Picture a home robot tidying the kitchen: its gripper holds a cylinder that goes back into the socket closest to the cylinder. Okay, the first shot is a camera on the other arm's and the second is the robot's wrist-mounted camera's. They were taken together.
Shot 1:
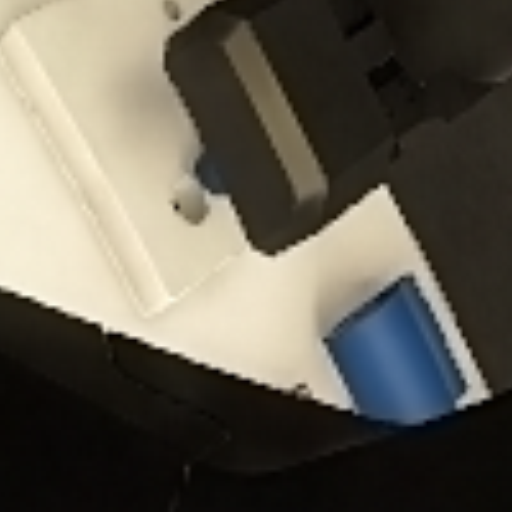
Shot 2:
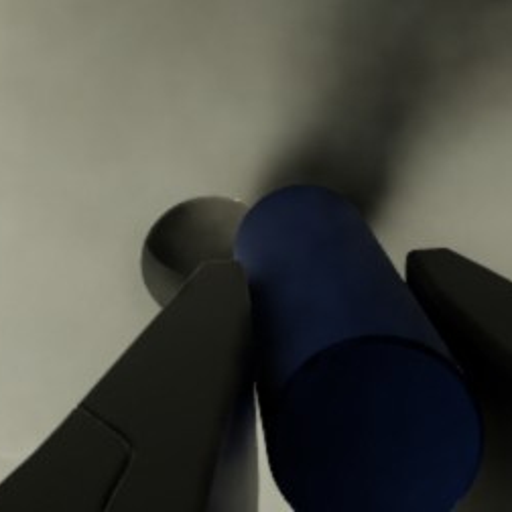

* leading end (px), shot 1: (213, 175)
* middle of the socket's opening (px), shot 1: (190, 199)
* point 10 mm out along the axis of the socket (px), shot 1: (208, 186)
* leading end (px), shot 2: (302, 250)
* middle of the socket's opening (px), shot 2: (210, 261)
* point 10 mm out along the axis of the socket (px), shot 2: (217, 297)
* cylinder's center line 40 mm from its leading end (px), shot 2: (357, 392)
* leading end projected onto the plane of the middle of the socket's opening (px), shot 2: (296, 235)
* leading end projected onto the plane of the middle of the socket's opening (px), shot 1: (204, 182)
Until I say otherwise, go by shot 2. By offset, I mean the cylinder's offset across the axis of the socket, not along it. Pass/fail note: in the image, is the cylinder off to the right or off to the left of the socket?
Off to the right
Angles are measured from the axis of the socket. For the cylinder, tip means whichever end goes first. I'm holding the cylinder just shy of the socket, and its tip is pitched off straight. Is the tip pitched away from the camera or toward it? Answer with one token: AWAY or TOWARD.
AWAY
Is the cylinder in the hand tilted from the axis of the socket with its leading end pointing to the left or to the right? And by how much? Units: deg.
right, 1°
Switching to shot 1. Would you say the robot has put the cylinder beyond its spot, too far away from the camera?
Yes
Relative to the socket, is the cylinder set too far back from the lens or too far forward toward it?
Too far back from the lens, 11 mm.
